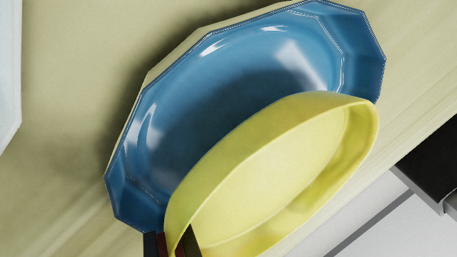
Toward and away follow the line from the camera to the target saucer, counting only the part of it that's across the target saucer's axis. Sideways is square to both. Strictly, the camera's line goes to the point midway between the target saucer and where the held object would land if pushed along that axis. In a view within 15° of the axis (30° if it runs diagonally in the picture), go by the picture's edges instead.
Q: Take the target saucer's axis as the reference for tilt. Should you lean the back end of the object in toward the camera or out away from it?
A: toward

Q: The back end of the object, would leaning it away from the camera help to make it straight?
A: No

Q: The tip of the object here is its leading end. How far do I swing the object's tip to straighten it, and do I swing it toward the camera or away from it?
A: 4.6°, away from the camera

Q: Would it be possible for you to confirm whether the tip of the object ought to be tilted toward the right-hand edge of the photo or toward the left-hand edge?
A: It ought to be tilted toward the right-hand edge.

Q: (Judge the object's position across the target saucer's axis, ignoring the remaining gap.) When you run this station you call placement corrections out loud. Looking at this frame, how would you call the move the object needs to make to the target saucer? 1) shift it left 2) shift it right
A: 2

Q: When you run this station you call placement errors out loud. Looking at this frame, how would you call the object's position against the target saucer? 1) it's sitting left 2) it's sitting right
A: 1

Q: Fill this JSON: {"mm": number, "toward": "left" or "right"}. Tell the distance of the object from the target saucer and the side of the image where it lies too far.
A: {"mm": 7.6, "toward": "left"}

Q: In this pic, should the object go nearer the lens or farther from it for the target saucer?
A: Nearer
